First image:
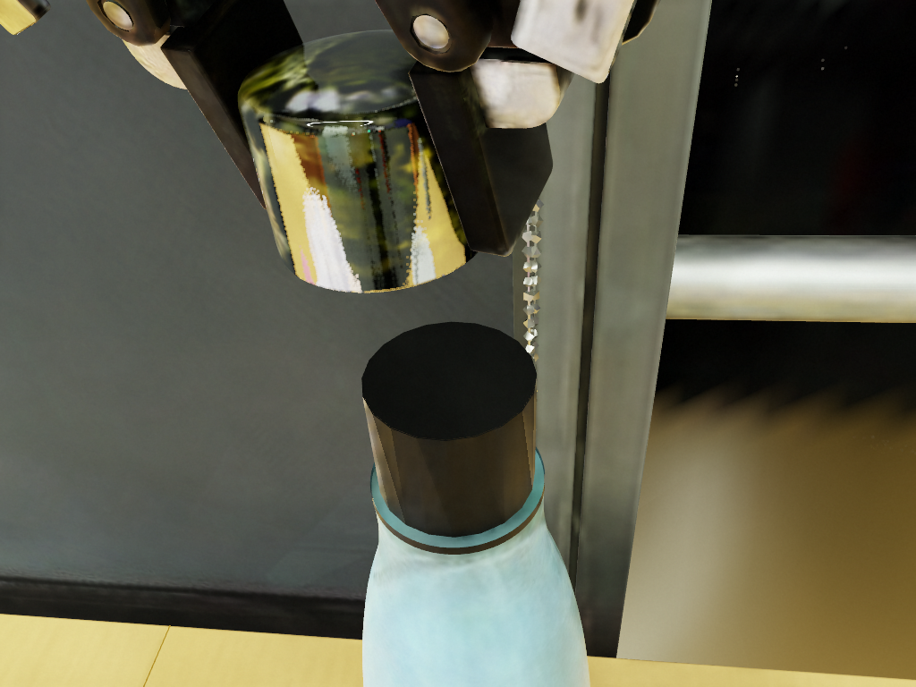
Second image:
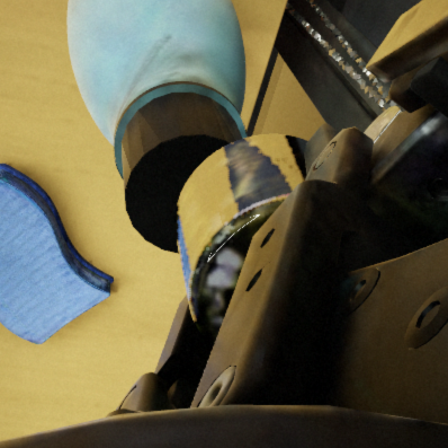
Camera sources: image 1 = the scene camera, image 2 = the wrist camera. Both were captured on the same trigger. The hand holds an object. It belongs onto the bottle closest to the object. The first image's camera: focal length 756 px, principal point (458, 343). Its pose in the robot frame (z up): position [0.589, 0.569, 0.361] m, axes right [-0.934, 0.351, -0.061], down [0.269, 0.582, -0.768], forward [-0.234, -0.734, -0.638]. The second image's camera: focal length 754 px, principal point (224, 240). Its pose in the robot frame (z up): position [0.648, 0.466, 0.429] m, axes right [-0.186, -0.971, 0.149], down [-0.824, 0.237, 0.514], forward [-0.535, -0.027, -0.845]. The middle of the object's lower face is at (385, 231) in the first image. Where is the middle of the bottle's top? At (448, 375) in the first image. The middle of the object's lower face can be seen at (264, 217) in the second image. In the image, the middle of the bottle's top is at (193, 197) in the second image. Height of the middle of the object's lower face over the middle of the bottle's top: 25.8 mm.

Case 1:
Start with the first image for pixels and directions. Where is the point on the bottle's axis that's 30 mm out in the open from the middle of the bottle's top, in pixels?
(436, 241)
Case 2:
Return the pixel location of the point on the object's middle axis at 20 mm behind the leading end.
(369, 127)
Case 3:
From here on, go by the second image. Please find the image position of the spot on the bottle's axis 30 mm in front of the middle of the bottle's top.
(209, 262)
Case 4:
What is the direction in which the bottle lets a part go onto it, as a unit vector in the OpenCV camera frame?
[-0.15, -0.51, 0.84]
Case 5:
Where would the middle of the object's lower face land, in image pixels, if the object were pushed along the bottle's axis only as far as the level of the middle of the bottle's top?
(243, 165)
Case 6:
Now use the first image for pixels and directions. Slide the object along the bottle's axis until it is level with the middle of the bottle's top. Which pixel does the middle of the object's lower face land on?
(401, 340)
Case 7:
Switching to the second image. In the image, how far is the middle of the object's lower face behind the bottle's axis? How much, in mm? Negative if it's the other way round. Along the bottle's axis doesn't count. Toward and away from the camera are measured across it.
-4.0
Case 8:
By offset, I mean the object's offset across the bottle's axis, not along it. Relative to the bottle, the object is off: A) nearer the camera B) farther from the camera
A
